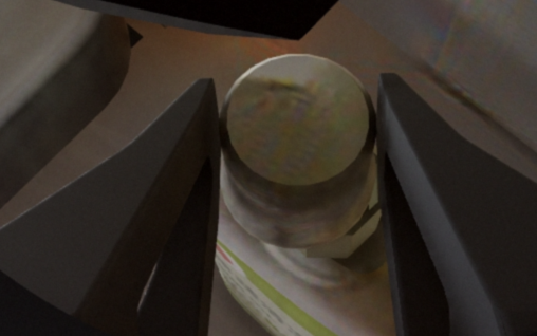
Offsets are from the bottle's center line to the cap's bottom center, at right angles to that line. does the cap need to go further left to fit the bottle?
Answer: no
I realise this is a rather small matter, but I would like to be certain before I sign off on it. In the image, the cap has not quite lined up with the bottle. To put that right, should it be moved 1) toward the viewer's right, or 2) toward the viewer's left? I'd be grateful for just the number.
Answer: 1
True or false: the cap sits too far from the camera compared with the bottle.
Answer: False
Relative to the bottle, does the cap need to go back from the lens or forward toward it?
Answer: Back from the lens, 3.1 mm.
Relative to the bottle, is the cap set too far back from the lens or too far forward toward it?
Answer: Too far forward toward the lens, 3.1 mm.
